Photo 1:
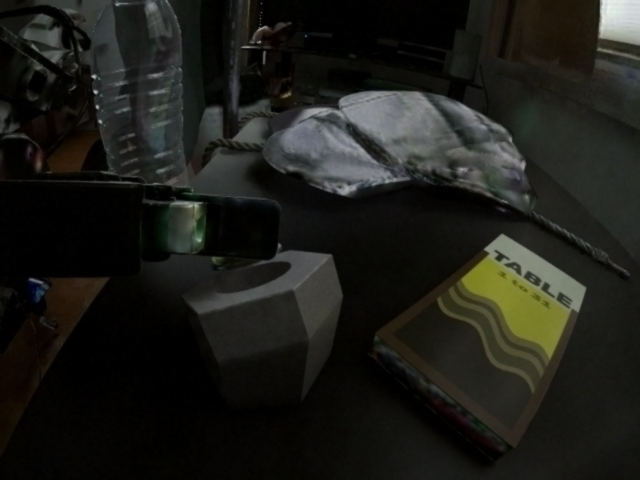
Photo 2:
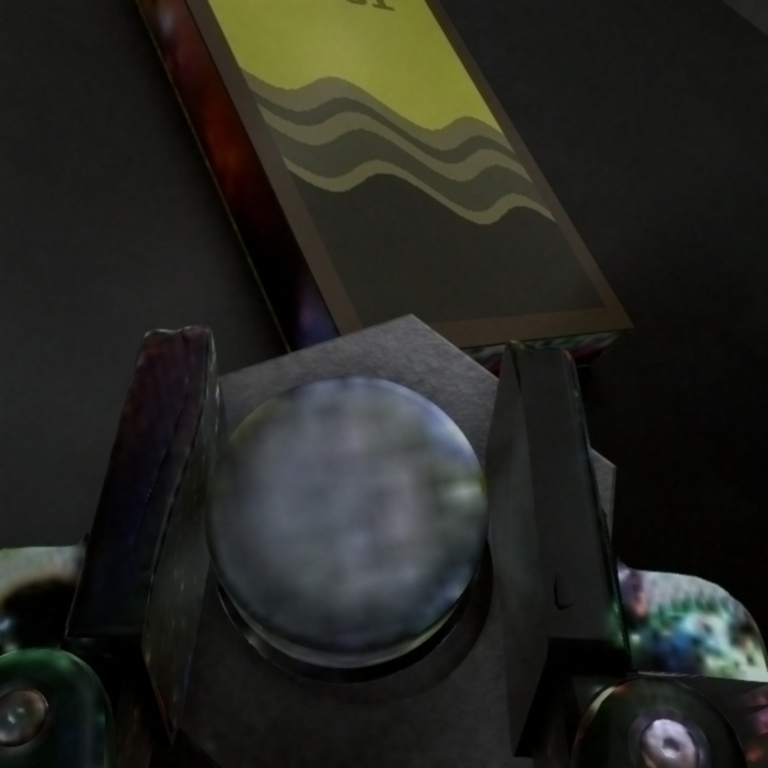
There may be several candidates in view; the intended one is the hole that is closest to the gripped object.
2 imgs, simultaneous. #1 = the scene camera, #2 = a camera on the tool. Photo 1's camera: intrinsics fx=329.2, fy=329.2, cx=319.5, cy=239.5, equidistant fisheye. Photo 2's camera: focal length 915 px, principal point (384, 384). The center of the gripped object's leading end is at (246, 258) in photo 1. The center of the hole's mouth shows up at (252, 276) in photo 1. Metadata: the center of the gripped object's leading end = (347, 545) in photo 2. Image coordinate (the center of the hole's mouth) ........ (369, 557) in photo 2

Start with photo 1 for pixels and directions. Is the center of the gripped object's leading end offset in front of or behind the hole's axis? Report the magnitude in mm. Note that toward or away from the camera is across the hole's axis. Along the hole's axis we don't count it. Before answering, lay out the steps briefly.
Leading end at (246, 258), hole at (252, 276)
Gap along the axis ≈ 7.4 mm
Pushed straight in, it lands at (252, 274)
Its miss has a component of 1.7 px away from the viewer
Scale that way ≈ 0.57 px/mm
Offset = 1.7 / 0.57 = 3.0 mm
=> behind, 3.0 mm
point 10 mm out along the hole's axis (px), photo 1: (245, 254)
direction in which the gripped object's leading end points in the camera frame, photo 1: [0.23, 0.95, 0.20]
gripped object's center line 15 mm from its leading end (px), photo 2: (346, 512)
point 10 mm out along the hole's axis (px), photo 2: (371, 541)
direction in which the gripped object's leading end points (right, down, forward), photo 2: [-0.03, 0.39, 0.92]
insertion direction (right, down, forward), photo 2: [-0.03, 0.37, 0.93]
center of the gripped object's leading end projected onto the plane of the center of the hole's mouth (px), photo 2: (347, 556)
